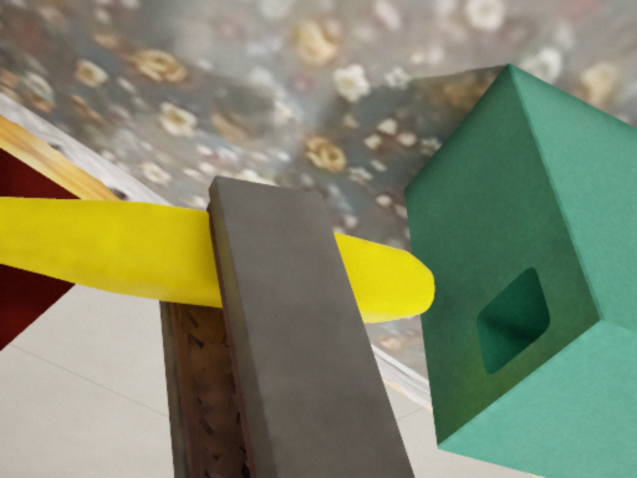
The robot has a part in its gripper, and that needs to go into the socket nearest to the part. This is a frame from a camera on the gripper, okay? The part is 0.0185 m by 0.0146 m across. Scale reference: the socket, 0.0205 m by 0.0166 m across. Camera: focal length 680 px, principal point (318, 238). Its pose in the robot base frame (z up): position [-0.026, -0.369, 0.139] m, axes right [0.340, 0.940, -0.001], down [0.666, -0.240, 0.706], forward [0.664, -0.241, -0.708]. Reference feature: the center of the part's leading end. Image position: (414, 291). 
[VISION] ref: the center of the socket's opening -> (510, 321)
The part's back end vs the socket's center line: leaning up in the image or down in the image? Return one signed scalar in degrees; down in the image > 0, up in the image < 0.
8.7
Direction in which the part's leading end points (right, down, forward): [0.87, 0.16, 0.47]
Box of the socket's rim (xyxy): [474, 261, 553, 379]
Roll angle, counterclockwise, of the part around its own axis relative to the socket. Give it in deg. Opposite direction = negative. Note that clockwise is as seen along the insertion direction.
-25.6
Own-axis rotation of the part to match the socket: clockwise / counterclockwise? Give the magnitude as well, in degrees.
Counterclockwise, 25.6°
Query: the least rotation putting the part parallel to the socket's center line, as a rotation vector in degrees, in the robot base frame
[9, -9, 0]
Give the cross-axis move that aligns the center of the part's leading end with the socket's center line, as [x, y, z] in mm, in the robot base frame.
[-4.4, 4.7, 5.6]
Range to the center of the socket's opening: 14.7 cm
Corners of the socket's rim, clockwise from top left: (474, 316), (533, 261), (553, 326), (486, 379)
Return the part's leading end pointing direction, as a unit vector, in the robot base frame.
[0.71, 0.67, -0.22]
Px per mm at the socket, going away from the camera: 3.0
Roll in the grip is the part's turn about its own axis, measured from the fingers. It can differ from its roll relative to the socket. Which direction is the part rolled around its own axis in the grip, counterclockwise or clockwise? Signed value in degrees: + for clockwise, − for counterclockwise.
23.5
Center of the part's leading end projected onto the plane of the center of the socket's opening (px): (486, 317)
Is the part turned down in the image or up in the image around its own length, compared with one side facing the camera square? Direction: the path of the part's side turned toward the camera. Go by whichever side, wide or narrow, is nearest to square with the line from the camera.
Up
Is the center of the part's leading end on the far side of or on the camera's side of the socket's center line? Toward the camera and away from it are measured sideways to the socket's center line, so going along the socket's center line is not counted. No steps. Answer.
Far side
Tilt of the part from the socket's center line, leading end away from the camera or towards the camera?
Away
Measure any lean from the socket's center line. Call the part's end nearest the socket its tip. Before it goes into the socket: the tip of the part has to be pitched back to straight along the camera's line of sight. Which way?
Toward the lens
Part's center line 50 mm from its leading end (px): (185, 257)
